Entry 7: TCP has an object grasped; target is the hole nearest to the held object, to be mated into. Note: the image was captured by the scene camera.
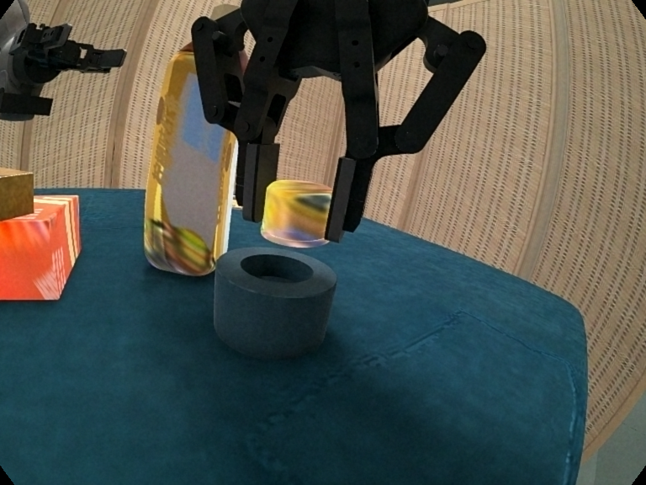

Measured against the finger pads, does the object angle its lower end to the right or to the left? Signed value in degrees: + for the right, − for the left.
1
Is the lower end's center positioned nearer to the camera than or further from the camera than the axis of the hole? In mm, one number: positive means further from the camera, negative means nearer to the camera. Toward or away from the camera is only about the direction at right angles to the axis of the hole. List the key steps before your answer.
Lower end at (296, 233), hole at (277, 267)
Gap along the axis ≈ 21.4 mm
Pushed straight in, it lands at (289, 272)
Its miss has a component of 3.7 px nearer to the camera
Scale that way ≈ 0.71 px/mm
Offset = 3.7 / 0.71 = 5.2 mm
Answer: -5.2
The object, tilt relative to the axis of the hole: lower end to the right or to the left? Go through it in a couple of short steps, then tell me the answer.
Lower end at (296, 233)
20 mm back along its center line: (300, 194)
If it were straight, that would be at (303, 193)
The difference has a component of 2.1 px to the left
At about 2.1 px/mm, that's 2.1 / 2.1 = 1.0 mm
Its upper end leans asin(1.0 / 20) = 3° that way, so its lower end points to the right
Answer: right
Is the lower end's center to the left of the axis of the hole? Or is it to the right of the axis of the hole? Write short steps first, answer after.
Lower end at (296, 233), hole at (277, 267)
Gap along the axis ≈ 21.4 mm
Pushed straight in, it lands at (289, 272)
Its miss has a component of 13.1 px to the right
Scale that way ≈ 1.89 px/mm
Offset = 13.1 / 1.89 = 6.9 mm
Answer: right
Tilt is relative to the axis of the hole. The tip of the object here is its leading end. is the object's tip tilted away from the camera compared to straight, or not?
yes
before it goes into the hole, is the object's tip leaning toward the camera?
no
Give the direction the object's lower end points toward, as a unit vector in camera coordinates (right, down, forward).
[-0.15, 0.90, 0.40]
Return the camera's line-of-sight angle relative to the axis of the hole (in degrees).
68°
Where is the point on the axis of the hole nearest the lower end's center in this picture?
(282, 228)
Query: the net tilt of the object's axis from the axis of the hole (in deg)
9°
